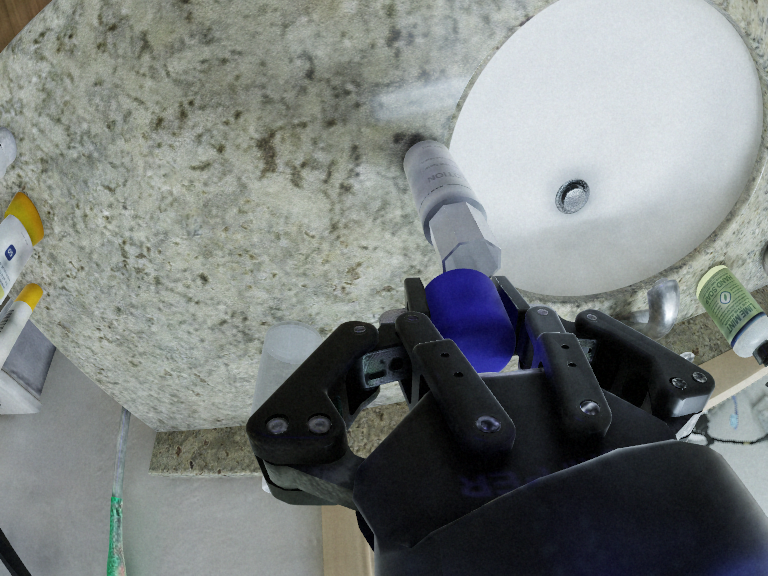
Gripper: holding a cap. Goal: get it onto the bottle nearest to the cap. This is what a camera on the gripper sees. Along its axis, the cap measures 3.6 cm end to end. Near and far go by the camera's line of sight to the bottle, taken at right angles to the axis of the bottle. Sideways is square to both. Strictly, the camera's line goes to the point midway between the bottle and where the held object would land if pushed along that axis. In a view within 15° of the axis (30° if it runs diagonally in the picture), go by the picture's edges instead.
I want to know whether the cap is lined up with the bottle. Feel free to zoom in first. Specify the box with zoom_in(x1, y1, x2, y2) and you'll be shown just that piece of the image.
zoom_in(360, 140, 580, 360)
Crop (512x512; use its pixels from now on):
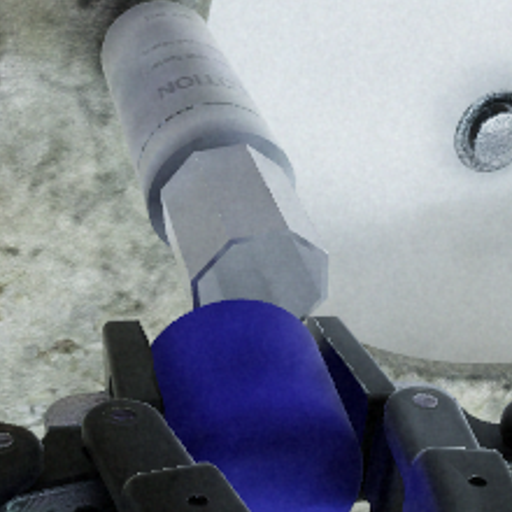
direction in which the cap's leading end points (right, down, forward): [-0.01, -0.55, 0.84]
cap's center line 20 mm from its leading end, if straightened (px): (255, 459)

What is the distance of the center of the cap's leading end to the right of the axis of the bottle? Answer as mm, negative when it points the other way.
-12

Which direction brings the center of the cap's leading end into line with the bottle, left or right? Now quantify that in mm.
12 mm right
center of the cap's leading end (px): (230, 379)

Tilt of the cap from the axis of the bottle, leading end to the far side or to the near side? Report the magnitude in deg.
11 deg to the far side

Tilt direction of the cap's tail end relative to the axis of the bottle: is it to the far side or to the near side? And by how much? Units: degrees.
11 deg to the near side
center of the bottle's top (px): (261, 290)
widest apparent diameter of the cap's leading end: 185 px
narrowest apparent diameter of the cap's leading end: 148 px

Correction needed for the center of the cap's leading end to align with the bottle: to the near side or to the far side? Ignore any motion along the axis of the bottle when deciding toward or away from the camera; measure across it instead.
near side
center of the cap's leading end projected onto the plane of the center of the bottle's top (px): (213, 329)
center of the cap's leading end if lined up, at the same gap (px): (282, 339)
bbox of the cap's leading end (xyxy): [137, 299, 319, 451]
